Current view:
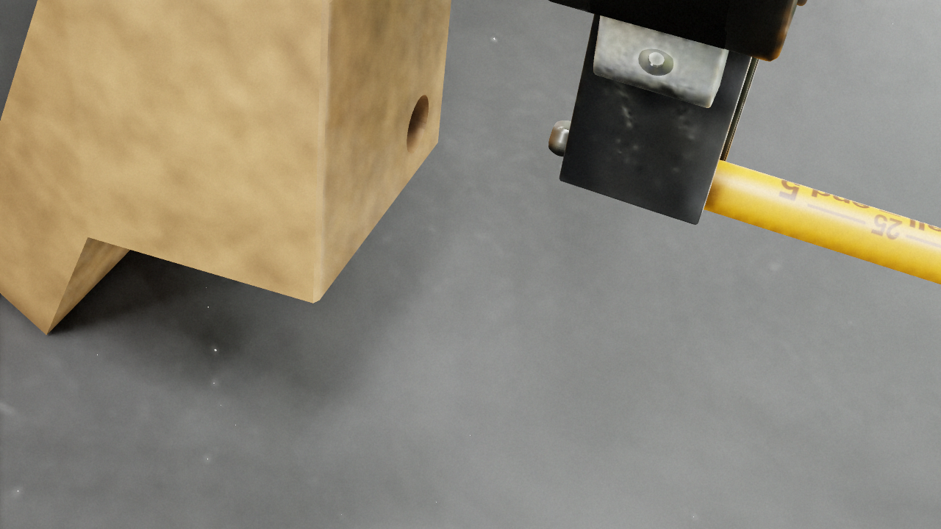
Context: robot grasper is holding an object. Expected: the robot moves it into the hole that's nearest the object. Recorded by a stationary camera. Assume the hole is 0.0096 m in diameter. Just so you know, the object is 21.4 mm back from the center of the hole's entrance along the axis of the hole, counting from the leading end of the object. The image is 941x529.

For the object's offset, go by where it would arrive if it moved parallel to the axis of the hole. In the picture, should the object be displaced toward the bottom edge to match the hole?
Yes
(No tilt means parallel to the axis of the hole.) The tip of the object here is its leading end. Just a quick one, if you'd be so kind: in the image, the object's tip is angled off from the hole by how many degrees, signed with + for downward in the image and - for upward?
-3°
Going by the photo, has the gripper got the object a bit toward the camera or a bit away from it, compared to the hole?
A bit toward the camera, 1.7 mm.
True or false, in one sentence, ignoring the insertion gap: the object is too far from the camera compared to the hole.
False, it is not too far from the camera.
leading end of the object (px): [552, 134]
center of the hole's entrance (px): [417, 124]
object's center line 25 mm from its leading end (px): [711, 184]
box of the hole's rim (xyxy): [406, 95, 428, 153]
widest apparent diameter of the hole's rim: 61 px
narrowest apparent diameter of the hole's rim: 17 px
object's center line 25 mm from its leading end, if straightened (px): [714, 175]
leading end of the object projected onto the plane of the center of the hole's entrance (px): [420, 101]
